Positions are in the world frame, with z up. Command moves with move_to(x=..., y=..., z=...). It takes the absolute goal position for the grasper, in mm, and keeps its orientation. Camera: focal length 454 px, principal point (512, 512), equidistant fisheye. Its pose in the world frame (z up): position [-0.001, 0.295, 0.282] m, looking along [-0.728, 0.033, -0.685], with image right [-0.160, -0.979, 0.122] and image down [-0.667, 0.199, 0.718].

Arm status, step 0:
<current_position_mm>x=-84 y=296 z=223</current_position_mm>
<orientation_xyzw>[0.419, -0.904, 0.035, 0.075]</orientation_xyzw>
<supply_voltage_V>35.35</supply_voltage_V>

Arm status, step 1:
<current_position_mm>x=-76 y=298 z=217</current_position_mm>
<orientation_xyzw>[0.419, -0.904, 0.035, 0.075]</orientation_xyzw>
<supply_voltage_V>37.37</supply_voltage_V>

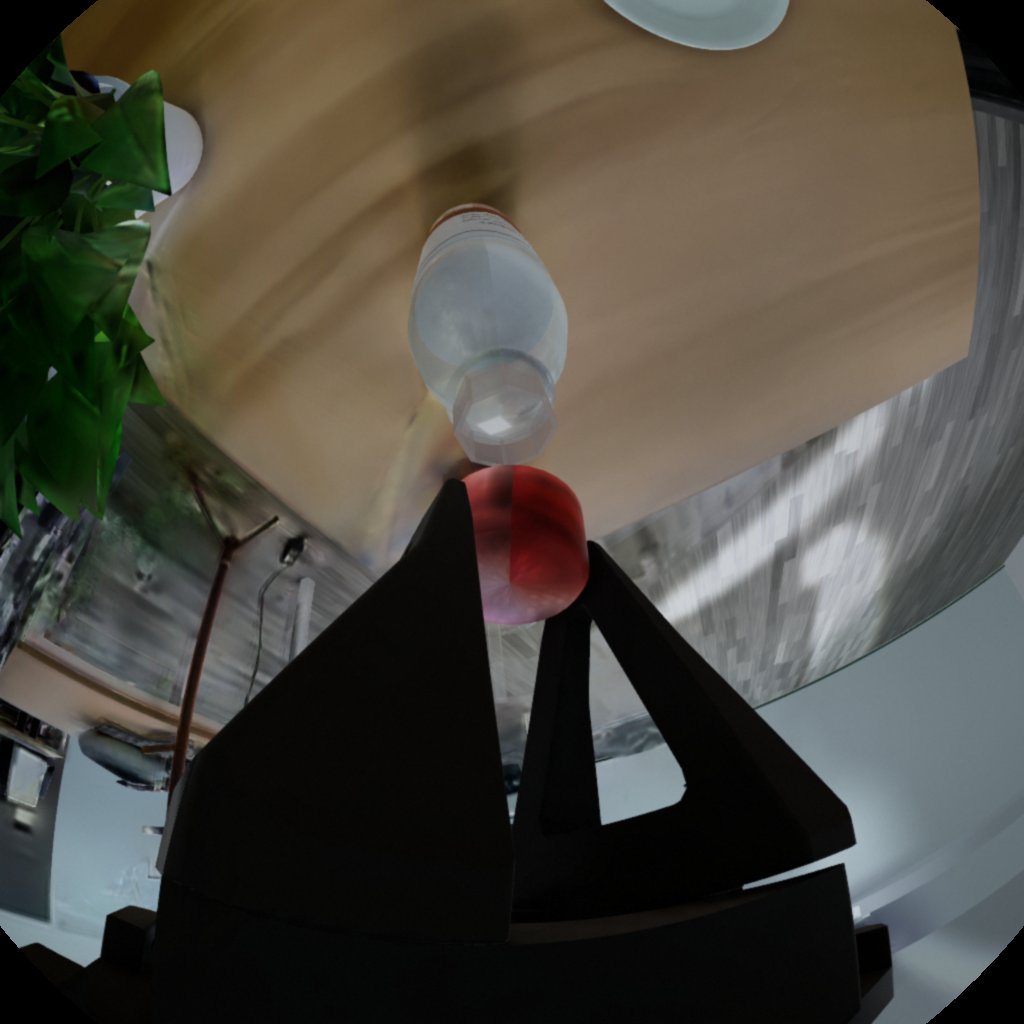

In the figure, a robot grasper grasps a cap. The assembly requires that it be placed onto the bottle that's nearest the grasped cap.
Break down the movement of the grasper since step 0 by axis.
x=8 y=2 z=-6
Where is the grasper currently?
x=-76 y=298 z=217
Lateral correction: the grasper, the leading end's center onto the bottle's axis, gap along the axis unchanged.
move_to(x=-70, y=295, z=217)
